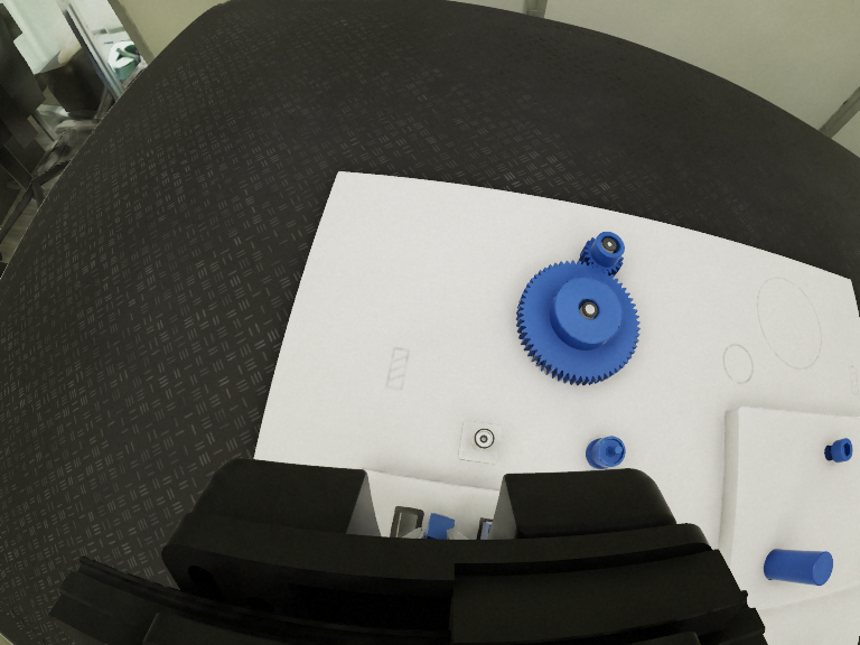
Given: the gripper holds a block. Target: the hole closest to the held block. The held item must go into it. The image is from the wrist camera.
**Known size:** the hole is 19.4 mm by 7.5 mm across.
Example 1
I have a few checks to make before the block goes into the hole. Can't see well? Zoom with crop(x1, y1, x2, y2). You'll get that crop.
crop(380, 450, 540, 610)
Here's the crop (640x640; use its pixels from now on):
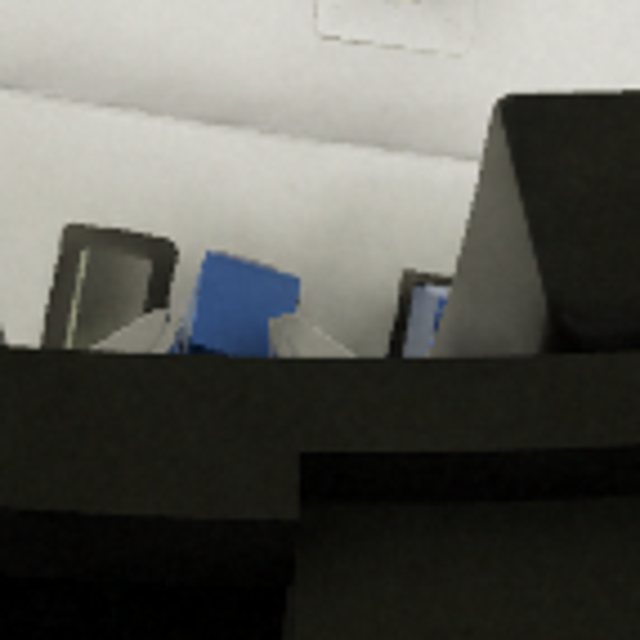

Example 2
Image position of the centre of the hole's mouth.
(101, 342)

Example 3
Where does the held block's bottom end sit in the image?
(220, 339)

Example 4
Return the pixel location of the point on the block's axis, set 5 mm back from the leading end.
(220, 350)

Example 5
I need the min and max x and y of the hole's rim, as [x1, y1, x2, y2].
[50, 247, 153, 436]

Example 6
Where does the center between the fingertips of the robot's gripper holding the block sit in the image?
(219, 347)

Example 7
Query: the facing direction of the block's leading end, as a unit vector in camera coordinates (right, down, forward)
[0.01, 0.25, 0.97]

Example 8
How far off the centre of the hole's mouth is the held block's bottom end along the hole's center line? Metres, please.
Hard to tell when looking along the axis: about 0.0000 to 0.0100 m. A look from the side would help.

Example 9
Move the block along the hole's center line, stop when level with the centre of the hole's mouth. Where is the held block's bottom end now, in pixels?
(220, 337)

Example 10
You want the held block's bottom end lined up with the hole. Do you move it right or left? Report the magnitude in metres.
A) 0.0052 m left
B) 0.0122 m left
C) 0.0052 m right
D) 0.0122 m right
B

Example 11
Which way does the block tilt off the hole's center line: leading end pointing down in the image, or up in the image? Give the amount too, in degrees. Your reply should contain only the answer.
Up, 7 degrees

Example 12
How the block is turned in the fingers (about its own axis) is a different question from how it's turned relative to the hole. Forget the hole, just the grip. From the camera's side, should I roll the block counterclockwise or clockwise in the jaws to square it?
counterclockwise

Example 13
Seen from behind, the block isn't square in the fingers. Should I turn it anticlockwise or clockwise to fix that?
anticlockwise

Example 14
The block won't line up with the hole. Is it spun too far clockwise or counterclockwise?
It's spun 8° too far clockwise.

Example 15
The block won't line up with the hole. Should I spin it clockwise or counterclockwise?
Spin it 8° counterclockwise.
